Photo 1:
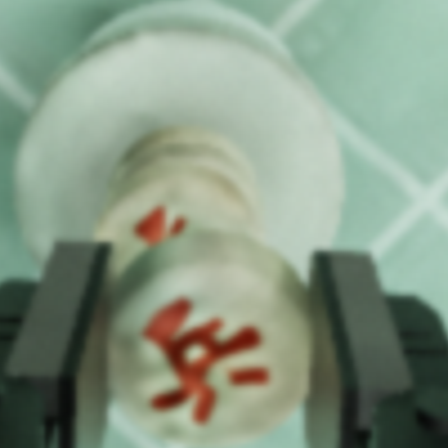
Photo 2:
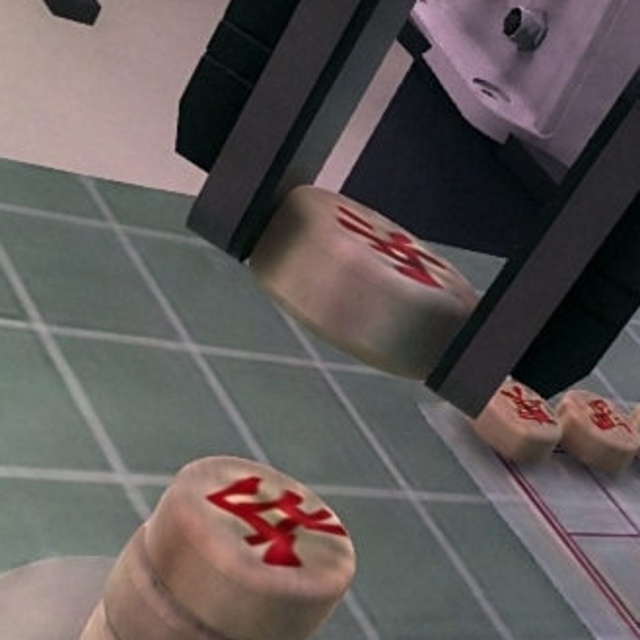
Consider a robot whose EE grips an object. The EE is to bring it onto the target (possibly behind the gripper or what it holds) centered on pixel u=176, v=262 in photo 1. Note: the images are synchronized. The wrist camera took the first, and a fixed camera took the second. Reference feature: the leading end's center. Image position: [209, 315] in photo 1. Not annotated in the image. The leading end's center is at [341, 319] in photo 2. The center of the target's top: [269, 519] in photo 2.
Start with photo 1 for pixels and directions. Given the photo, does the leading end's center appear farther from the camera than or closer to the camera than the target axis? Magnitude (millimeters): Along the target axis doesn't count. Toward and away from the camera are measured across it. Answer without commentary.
closer, 5.0 mm
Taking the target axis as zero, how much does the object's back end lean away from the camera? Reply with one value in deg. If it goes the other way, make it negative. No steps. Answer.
9
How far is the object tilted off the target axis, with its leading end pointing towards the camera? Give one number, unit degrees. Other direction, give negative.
9
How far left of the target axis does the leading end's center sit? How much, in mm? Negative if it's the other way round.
-4.6
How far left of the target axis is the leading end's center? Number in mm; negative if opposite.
-4.6
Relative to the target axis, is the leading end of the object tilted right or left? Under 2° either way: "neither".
neither
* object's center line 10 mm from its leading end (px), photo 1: [208, 364]
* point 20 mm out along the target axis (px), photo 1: [172, 319]
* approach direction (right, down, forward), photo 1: [-0.03, -0.19, 0.98]
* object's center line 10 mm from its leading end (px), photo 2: [389, 243]
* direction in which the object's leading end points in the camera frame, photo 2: [-0.53, 0.79, 0.30]
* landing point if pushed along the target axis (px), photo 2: [223, 516]
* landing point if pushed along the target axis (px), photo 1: [210, 230]
